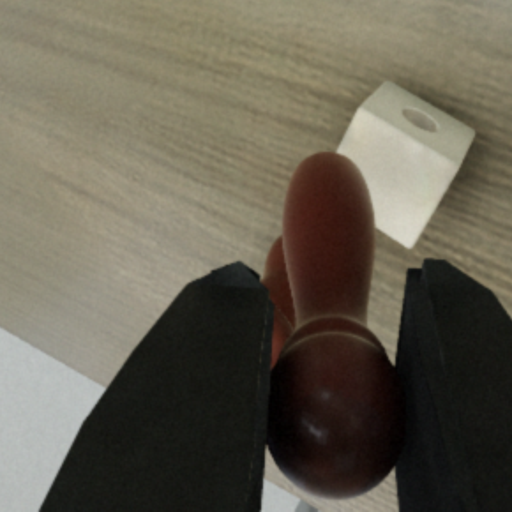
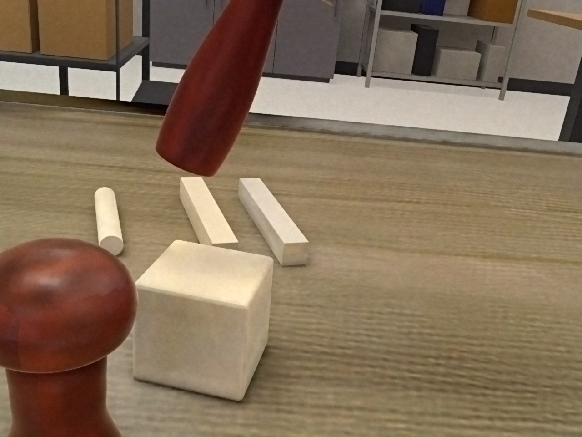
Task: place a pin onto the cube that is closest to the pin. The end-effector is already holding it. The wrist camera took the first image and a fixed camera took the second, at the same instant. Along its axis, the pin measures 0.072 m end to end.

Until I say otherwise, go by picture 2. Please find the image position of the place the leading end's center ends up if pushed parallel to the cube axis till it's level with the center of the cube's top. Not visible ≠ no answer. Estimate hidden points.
(181, 253)
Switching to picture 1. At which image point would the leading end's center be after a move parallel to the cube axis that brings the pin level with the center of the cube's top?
(362, 144)
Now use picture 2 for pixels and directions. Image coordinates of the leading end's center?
(184, 162)
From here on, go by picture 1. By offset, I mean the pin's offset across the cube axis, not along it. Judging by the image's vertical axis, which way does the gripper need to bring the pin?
Down
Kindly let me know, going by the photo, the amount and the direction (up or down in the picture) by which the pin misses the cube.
Up, 9 mm
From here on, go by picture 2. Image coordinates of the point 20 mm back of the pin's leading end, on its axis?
(217, 91)
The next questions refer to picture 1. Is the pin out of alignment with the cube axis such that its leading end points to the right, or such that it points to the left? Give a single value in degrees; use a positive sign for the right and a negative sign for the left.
-21.5
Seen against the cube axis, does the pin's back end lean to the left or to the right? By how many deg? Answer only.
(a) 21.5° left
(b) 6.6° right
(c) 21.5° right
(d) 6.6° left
c
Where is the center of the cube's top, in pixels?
(384, 179)
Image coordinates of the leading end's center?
(327, 185)
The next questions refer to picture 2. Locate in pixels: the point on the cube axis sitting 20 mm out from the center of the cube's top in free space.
(211, 198)
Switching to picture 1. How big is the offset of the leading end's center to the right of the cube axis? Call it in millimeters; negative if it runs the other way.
-6
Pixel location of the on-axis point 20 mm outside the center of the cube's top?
(361, 214)
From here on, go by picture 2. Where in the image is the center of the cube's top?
(207, 268)
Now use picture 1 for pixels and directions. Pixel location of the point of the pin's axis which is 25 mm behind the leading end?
(329, 243)
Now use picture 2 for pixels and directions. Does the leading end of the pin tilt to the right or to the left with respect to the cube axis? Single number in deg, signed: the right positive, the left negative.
-21.3
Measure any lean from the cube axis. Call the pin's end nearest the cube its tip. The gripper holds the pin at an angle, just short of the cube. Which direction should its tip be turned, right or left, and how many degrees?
Right, 21.3 degrees
